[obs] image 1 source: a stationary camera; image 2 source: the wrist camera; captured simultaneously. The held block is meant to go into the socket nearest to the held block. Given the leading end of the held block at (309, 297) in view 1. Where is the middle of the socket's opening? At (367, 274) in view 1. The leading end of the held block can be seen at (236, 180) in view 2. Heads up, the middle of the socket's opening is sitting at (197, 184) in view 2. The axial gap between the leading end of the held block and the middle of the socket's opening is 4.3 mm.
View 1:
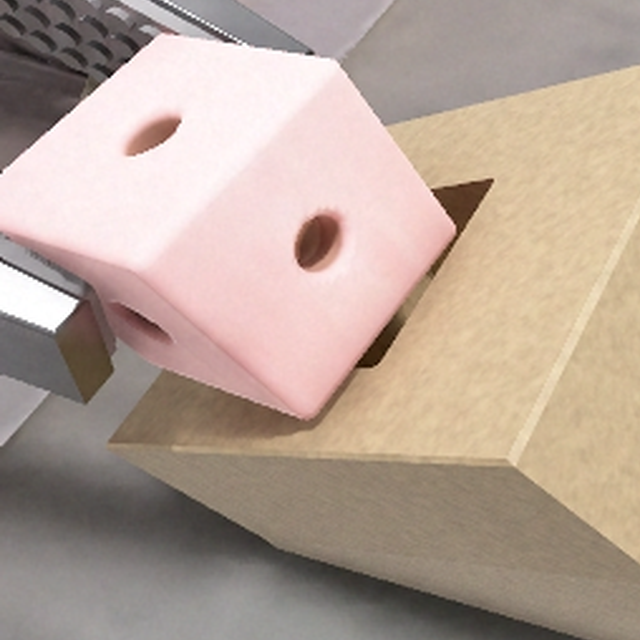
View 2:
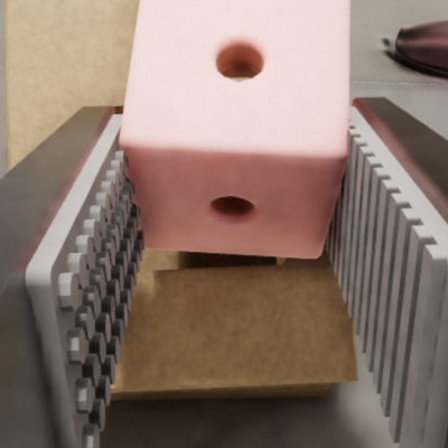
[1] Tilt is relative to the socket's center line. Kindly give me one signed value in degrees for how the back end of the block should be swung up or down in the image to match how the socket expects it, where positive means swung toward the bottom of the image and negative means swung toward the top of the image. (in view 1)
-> +6°

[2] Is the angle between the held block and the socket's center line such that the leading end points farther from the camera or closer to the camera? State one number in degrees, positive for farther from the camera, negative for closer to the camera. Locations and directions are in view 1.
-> 15

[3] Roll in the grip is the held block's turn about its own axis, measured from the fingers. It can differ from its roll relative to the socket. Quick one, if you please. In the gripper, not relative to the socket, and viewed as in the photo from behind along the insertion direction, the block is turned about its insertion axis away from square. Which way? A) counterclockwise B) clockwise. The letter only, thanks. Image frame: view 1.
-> B

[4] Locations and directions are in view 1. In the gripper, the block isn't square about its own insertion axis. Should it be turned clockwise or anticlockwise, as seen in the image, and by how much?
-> anticlockwise, 5°

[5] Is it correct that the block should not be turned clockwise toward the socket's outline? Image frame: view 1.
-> Yes

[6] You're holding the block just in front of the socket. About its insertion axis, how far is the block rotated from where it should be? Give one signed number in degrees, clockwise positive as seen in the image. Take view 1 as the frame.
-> +7°
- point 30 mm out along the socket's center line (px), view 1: (176, 114)
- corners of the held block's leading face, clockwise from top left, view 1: (304, 194), (463, 231), (314, 425), (149, 365)
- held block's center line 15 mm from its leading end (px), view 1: (234, 220)
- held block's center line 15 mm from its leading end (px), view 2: (238, 125)
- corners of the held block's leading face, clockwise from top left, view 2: (161, 106), (323, 114), (320, 261), (142, 250)
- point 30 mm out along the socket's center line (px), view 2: (190, 120)
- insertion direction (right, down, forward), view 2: [0.00, 0.09, 1.00]
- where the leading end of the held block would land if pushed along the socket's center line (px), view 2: (236, 187)
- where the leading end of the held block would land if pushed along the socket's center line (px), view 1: (334, 317)
